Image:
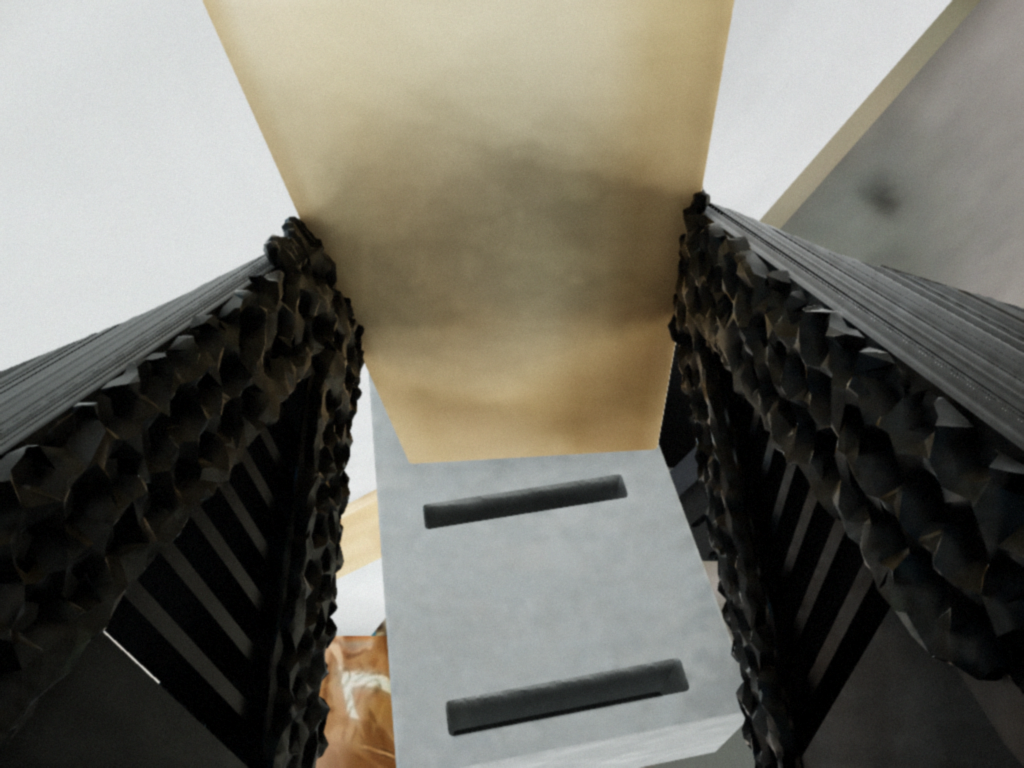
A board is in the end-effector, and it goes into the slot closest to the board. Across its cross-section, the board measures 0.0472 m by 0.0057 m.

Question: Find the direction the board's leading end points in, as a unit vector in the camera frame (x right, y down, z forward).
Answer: [0.09, 0.55, 0.83]
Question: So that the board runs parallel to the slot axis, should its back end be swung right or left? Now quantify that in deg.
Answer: 5° right
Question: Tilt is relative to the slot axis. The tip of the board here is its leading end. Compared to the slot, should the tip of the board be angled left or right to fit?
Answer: Left.
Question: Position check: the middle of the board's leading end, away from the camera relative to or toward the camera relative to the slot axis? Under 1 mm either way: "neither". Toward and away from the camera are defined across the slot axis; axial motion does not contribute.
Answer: toward
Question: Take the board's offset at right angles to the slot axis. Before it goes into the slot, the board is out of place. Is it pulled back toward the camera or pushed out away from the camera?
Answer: Pulled back
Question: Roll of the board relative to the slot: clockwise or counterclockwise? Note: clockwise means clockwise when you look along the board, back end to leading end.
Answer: clockwise
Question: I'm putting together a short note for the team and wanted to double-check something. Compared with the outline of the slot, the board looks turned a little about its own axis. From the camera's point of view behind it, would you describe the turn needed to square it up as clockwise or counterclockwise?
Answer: Counterclockwise
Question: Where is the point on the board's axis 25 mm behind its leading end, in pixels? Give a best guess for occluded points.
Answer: (521, 370)
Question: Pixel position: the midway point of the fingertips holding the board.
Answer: (507, 256)
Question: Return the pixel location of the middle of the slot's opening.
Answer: (526, 500)
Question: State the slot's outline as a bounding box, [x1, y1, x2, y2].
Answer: [422, 473, 628, 529]
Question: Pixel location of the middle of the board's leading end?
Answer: (531, 445)
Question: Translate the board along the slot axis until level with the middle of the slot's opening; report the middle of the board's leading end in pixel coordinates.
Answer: (528, 528)
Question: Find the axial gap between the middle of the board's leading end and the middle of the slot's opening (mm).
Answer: 34.0
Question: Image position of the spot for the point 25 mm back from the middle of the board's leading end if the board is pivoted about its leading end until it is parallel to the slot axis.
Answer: (535, 359)
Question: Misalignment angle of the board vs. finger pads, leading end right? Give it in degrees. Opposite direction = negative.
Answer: 0
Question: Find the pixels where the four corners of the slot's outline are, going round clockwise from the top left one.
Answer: (422, 504), (621, 473), (628, 497), (425, 529)
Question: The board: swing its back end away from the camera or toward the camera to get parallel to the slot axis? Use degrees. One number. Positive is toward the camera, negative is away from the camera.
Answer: -5
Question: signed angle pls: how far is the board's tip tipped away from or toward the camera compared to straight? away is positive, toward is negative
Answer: +5°
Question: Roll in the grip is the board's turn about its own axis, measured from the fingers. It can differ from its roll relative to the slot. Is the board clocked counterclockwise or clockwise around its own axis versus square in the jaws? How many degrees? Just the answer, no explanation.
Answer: 0°
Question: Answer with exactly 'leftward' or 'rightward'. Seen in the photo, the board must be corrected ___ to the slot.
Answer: leftward
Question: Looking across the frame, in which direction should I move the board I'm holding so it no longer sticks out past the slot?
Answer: To the left.
